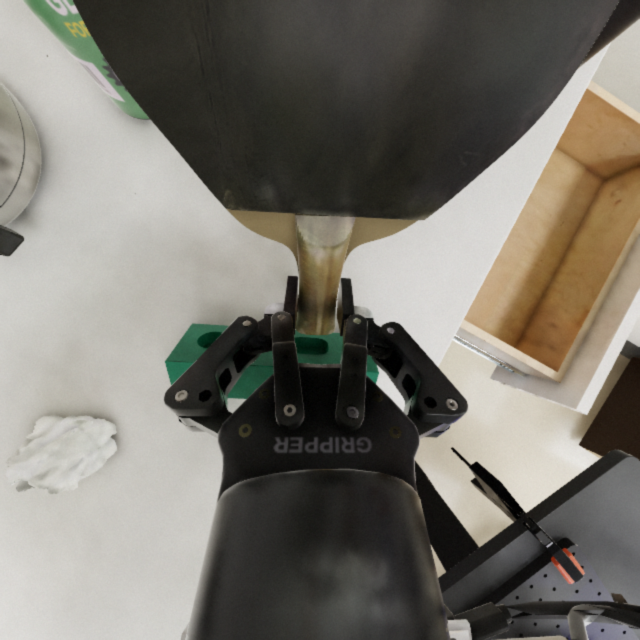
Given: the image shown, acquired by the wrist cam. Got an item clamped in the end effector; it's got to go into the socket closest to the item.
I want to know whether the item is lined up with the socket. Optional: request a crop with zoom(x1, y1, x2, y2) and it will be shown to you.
zoom(210, 160, 470, 420)
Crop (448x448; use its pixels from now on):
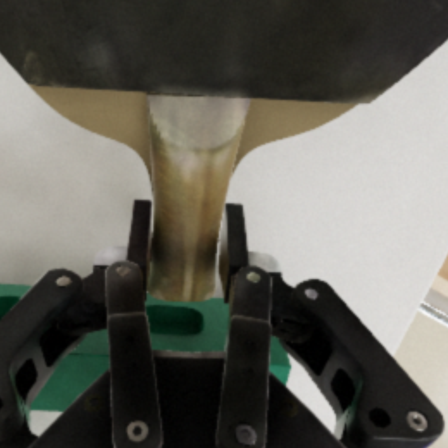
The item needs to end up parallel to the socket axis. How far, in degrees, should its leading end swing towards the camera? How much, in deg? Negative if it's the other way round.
23.3
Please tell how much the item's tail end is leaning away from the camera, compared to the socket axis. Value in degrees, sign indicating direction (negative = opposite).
-23.3
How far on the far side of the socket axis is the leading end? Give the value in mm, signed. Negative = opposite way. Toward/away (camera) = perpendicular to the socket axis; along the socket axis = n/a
0.6
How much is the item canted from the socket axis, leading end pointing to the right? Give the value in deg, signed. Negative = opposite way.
0.0
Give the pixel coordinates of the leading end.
(179, 283)
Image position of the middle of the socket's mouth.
(169, 319)
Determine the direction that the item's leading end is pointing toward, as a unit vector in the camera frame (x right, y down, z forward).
[-0.08, 0.58, 0.81]
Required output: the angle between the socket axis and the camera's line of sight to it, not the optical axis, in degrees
53.0 deg
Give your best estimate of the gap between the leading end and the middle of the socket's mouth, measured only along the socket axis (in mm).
20.7 mm
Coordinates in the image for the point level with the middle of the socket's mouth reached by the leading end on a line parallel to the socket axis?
(176, 319)
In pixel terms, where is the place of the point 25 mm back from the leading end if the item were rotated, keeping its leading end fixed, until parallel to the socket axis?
(185, 235)
